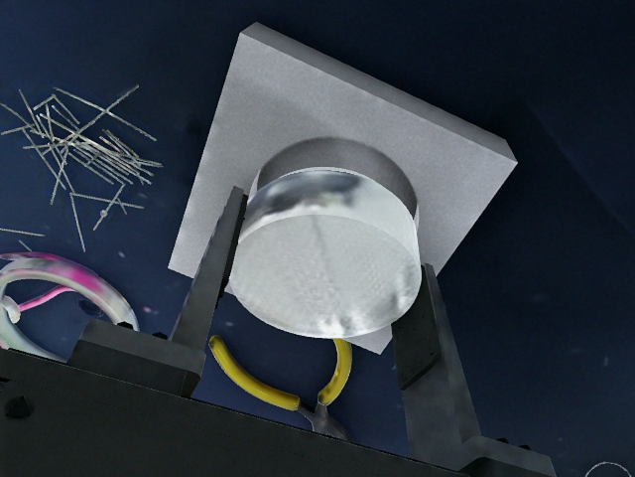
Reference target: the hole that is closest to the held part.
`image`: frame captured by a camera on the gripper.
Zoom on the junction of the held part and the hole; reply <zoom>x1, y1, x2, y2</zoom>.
<zoom>190, 50, 510, 370</zoom>
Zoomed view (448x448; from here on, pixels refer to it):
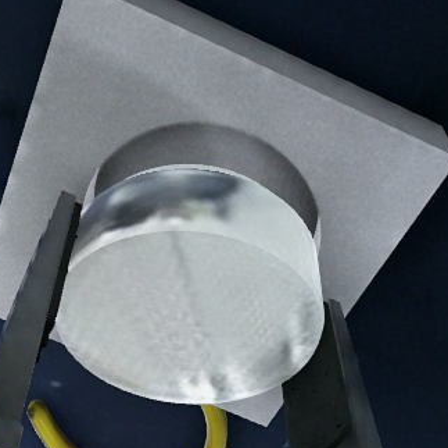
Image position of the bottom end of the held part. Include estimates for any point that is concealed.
[191, 249]
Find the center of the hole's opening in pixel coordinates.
[198, 236]
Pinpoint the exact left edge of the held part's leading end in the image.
[86, 234]
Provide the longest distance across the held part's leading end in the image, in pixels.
213
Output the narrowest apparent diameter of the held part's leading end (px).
153
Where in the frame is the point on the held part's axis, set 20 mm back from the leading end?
[187, 301]
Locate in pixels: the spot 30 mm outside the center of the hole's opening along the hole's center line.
[187, 292]
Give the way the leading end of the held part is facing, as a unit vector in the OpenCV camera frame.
[0.07, -0.71, 0.70]
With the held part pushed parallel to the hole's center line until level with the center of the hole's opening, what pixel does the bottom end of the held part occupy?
[194, 236]
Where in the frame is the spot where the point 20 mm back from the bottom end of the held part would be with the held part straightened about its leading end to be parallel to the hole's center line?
[183, 288]
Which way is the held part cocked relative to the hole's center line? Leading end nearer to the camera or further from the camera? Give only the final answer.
Nearer
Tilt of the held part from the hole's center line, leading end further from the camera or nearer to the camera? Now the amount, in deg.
12° nearer
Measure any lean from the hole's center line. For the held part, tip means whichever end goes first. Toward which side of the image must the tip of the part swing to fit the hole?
Right
